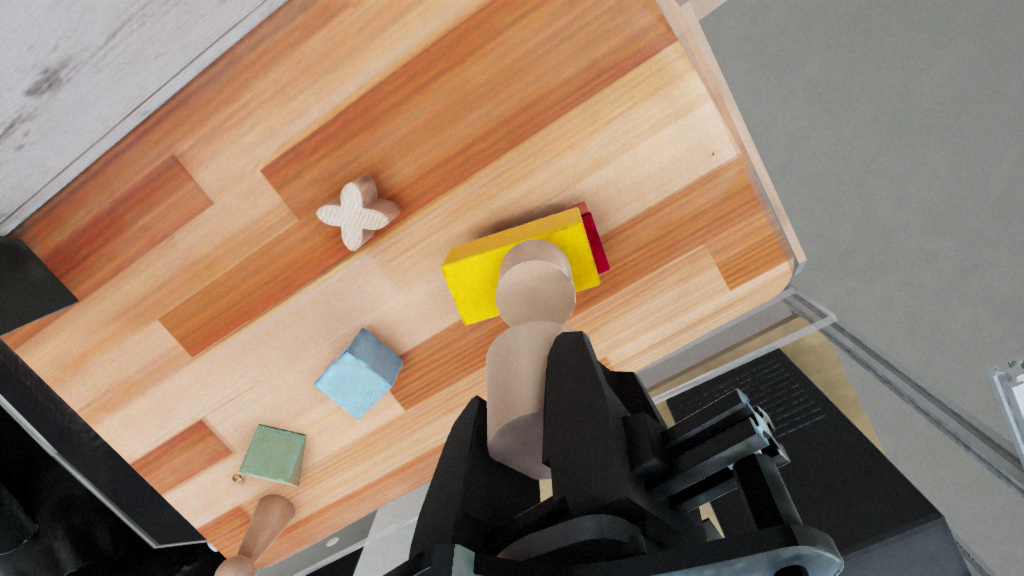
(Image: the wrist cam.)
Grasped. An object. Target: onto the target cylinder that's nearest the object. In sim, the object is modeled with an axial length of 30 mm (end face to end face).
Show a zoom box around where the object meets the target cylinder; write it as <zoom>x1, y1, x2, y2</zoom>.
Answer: <zoom>420, 190, 660, 430</zoom>
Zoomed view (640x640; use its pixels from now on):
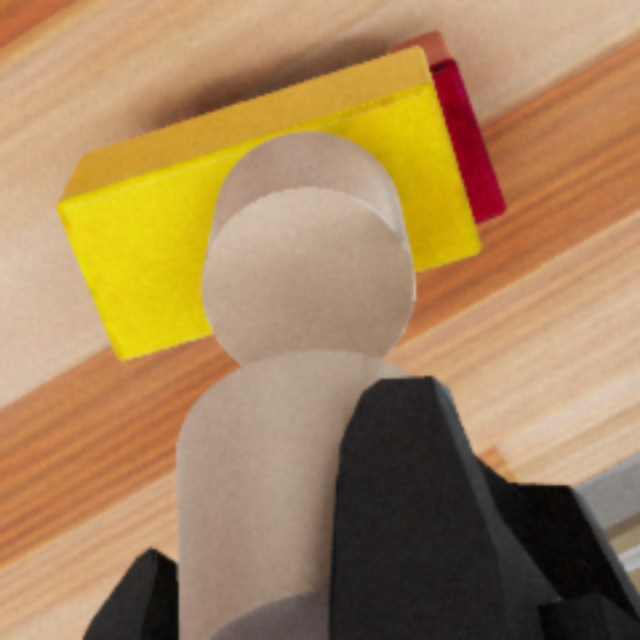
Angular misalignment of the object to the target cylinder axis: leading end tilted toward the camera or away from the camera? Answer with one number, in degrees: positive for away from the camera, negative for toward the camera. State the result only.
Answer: -18.9
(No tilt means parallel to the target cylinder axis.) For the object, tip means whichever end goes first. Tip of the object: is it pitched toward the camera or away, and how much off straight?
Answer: Toward, 18.9°
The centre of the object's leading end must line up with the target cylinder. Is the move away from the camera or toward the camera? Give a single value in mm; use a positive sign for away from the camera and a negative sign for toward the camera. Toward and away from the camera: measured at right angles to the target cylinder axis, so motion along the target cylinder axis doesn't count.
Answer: -3.1
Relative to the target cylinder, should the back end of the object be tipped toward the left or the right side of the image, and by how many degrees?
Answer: Toward the left side, 4.5 degrees
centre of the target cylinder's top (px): [308, 290]
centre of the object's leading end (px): [310, 445]
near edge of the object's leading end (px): [313, 345]
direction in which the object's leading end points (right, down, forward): [-0.05, -0.62, 0.78]
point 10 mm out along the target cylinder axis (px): [308, 319]
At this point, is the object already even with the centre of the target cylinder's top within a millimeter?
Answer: no
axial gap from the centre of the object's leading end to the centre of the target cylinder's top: 38.4 mm
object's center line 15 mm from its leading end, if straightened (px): [311, 516]
